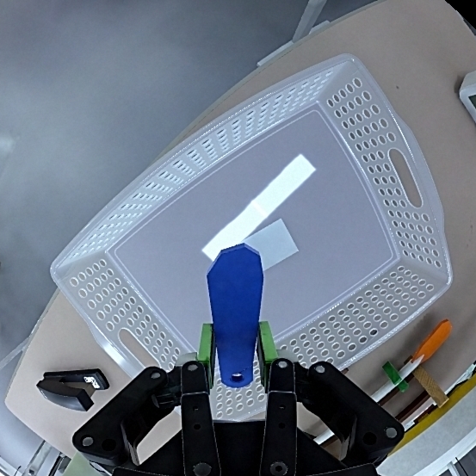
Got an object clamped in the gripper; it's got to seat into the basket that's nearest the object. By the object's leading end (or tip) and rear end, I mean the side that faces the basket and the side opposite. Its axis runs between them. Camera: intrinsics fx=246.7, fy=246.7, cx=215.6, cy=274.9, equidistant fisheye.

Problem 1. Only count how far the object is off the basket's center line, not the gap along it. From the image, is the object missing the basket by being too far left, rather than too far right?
Yes
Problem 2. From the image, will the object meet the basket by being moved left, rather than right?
No
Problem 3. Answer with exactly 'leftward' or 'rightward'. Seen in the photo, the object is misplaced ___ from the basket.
leftward
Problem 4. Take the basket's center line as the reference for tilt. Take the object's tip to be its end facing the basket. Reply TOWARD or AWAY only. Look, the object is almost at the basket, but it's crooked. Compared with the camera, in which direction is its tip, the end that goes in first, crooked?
TOWARD
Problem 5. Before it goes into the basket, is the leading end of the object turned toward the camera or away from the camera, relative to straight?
toward
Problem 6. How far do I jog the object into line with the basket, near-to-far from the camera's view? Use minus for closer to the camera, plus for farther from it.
-20.8 mm
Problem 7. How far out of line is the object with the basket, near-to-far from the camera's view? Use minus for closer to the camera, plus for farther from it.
+20.8 mm
